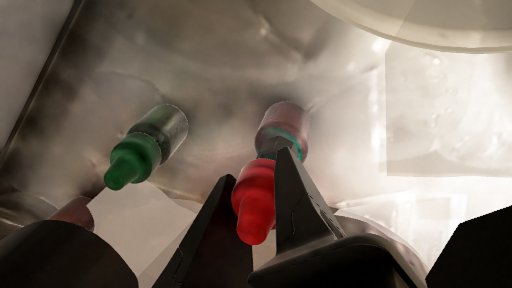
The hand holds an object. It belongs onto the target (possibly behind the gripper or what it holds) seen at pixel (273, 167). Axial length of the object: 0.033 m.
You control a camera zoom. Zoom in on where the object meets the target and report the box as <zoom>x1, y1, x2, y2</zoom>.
<zoom>200, 90, 340, 230</zoom>
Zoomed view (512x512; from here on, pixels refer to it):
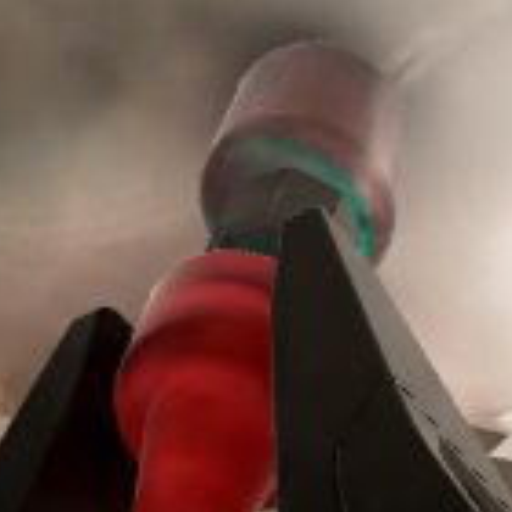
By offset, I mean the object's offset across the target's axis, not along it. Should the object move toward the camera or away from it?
away
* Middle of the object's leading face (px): (247,341)
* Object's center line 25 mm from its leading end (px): (194,476)
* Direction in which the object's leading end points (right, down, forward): [0.21, -0.39, 0.90]
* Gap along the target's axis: 17.3 mm
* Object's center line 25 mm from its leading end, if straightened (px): (196,474)
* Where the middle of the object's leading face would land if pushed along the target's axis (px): (275,268)
